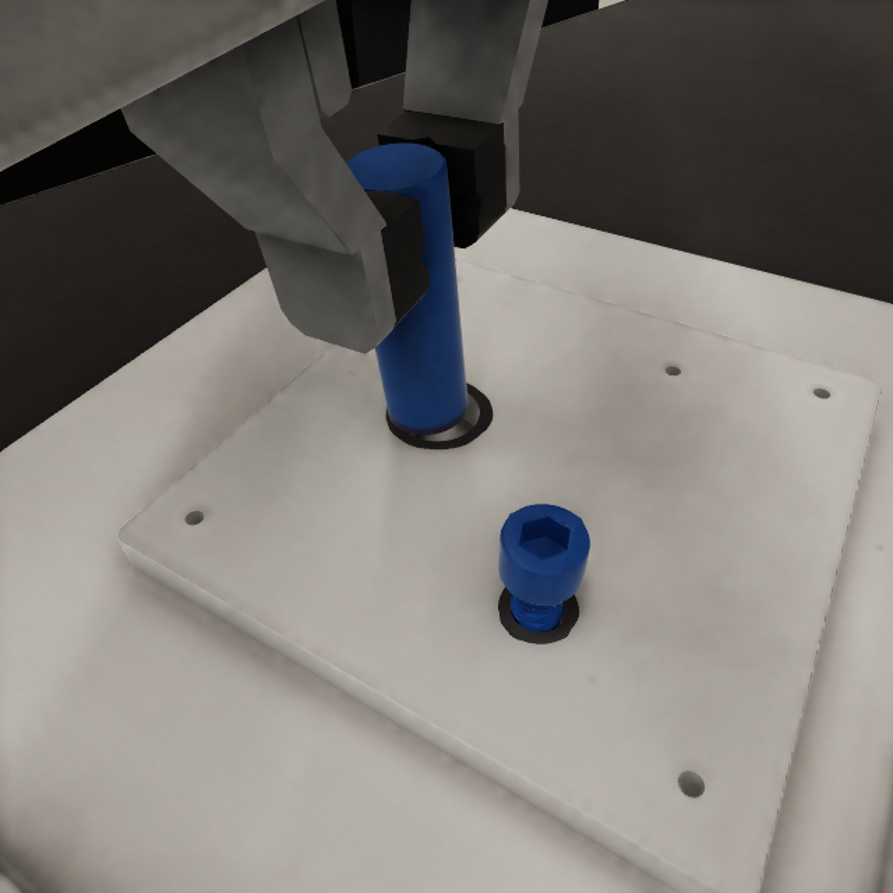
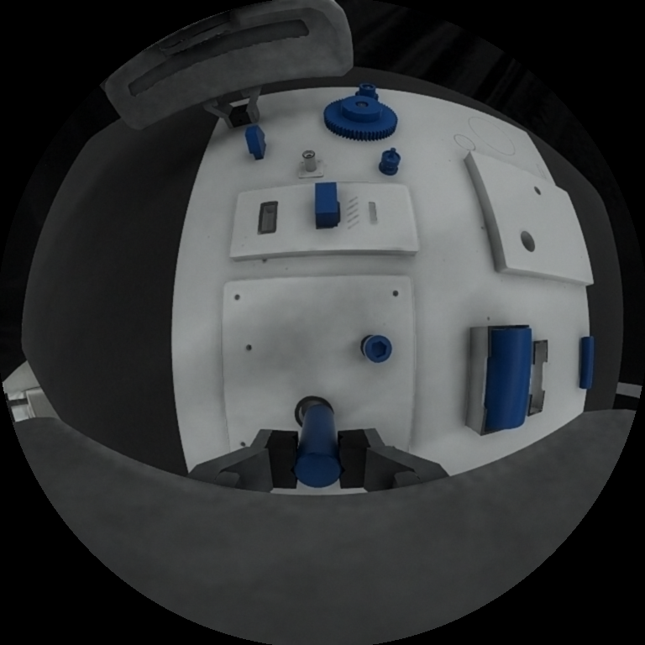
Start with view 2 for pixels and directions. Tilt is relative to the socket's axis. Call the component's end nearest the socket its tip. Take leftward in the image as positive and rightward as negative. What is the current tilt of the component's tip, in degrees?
4°
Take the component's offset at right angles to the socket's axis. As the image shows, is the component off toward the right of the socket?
Yes
